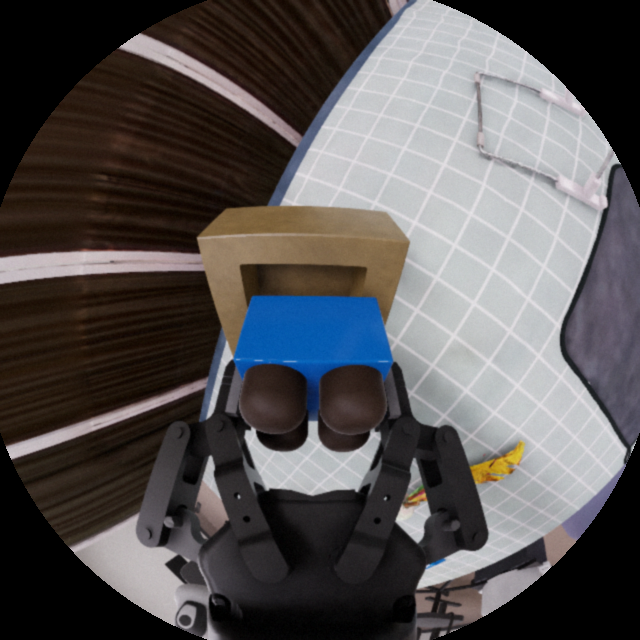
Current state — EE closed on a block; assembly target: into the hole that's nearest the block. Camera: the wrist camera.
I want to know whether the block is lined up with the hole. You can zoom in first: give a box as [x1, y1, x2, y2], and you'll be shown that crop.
[160, 200, 470, 510]
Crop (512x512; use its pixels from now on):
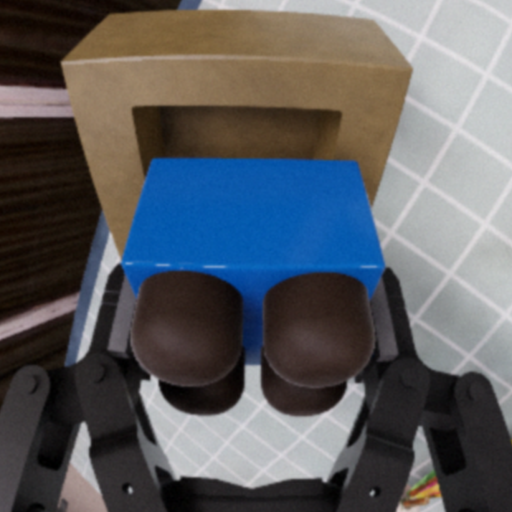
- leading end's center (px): (254, 228)
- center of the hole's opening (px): (235, 186)
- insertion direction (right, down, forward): [-0.02, -0.69, 0.72]
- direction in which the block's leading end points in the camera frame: [-0.01, -0.70, 0.71]

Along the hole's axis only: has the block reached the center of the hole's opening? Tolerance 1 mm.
no
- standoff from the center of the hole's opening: 9 mm
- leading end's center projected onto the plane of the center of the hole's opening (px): (254, 209)
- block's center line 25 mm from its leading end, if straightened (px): (253, 289)

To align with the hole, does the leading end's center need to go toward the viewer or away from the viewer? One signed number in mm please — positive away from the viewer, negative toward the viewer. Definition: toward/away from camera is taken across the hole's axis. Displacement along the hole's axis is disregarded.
-11

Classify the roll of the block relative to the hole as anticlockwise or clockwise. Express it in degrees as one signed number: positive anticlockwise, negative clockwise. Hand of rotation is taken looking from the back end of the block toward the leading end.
1

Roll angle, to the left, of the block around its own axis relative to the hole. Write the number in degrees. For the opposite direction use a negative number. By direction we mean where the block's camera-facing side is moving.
1

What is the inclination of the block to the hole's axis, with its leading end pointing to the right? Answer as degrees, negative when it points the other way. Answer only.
0
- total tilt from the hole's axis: 1°
